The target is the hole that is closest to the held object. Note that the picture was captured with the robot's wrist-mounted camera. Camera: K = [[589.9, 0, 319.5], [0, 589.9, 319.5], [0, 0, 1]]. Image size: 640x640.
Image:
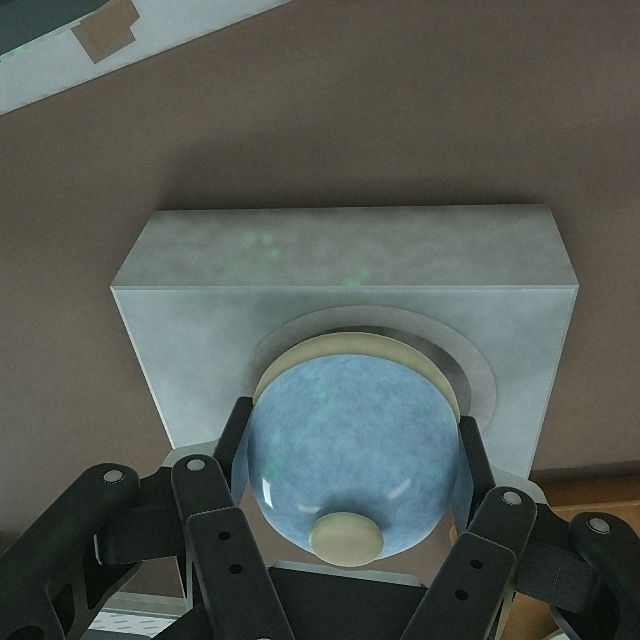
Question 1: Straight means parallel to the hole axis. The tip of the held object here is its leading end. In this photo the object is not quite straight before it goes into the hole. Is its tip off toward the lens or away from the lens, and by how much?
Away from the lens, 7.5°
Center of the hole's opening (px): (367, 401)
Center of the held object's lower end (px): (354, 409)
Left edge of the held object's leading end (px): (258, 403)
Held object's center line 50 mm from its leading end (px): (345, 544)
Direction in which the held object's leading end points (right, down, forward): [0.10, -0.55, 0.83]
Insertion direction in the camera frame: [0.10, -0.66, 0.75]
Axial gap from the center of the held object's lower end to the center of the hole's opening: 4 mm
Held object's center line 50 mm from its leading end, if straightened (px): (345, 558)
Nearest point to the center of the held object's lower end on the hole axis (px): (366, 410)
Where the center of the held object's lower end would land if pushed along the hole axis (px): (355, 400)
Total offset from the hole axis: 4 mm
